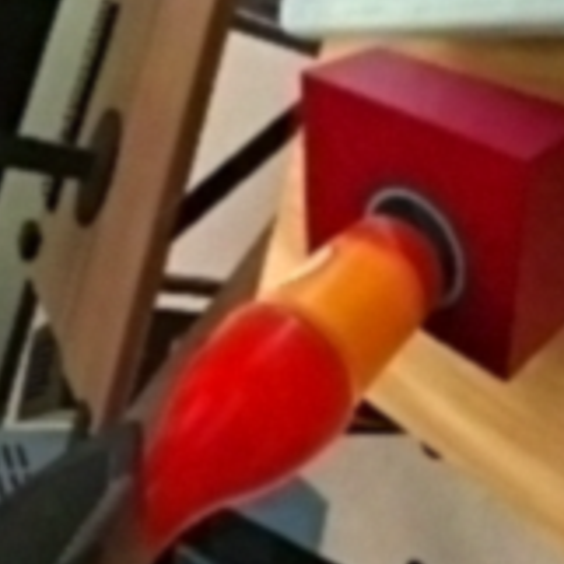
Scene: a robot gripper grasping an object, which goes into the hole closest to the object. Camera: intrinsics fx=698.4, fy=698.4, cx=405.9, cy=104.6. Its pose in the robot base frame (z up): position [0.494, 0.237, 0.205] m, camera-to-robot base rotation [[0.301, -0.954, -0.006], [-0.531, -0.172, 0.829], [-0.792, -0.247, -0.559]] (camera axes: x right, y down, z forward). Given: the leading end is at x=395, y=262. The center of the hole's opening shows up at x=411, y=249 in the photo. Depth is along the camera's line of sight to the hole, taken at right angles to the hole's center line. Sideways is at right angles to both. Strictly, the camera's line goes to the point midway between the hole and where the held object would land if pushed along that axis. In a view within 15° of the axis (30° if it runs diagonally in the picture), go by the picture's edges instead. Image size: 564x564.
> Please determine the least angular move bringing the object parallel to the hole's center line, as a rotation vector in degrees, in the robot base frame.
[-13, -2, -8]

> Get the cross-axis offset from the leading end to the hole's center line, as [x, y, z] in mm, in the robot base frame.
[2.1, -1.6, 0.6]

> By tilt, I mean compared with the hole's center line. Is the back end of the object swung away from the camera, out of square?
No

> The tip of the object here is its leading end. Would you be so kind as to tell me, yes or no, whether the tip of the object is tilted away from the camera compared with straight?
Yes

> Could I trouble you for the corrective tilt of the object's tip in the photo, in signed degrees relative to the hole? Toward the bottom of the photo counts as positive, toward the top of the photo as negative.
+8°

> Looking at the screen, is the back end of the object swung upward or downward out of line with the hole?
downward

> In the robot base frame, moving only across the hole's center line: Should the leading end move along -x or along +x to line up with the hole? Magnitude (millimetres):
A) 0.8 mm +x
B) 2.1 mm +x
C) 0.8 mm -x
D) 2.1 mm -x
B

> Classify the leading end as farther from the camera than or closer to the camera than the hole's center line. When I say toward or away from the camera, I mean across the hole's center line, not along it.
farther

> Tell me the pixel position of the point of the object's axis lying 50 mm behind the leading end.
x=292, y=366

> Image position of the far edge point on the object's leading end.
x=362, y=285

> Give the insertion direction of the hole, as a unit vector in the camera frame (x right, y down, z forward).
[0.66, -0.28, 0.69]

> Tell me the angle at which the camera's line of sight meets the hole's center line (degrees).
51°

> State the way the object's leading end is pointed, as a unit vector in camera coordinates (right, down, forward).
[0.45, -0.27, 0.85]

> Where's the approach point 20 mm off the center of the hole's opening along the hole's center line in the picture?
x=361, y=281

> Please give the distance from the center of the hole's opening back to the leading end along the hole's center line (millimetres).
5.3 mm

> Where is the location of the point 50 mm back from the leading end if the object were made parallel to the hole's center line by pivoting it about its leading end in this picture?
x=250, y=355

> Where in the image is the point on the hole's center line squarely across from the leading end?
x=398, y=257
